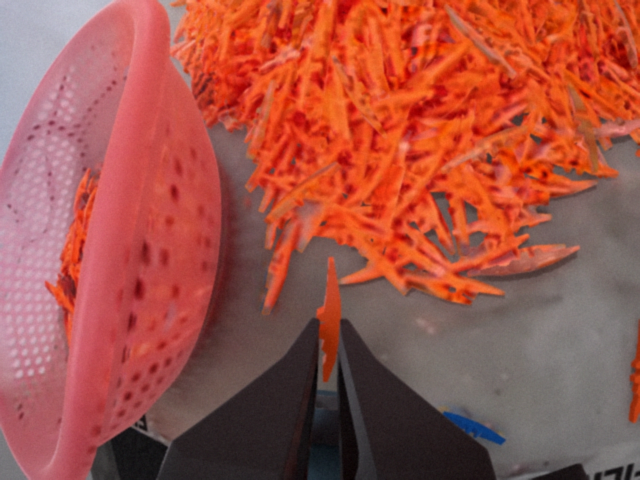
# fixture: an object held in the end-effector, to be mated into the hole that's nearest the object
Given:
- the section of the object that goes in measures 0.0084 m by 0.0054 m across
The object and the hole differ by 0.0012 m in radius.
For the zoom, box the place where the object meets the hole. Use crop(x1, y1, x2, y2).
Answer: crop(250, 290, 380, 420)
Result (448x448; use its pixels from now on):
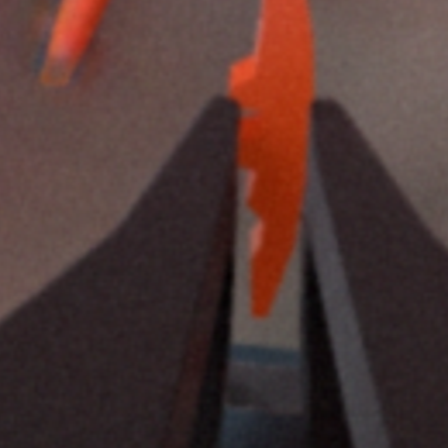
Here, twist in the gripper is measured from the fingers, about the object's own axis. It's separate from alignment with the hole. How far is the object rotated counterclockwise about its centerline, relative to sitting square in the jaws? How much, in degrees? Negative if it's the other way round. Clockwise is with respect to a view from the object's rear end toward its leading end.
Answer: 1
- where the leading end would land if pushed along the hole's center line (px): (246, 385)
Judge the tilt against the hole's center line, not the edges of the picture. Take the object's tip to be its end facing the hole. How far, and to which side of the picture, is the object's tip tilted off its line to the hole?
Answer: 4° to the right
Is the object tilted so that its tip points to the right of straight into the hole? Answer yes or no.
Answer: yes
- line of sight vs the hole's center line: 49°
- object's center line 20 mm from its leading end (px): (271, 151)
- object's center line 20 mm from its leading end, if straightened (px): (285, 153)
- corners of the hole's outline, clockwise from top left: (228, 362), (318, 371), (319, 414), (225, 405)
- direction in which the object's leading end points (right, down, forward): [-0.05, 0.98, 0.22]
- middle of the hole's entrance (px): (273, 388)
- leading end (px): (260, 304)
